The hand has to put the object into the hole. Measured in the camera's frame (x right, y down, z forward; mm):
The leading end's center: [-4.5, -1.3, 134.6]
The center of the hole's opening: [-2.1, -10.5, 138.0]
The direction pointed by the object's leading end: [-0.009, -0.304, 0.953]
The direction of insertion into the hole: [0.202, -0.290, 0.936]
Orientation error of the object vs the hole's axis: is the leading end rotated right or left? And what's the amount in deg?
Left, 12°
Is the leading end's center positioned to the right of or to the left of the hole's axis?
Left
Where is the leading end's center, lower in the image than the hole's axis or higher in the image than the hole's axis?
Lower
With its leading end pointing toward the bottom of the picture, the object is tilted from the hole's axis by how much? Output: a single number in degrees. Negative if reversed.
0
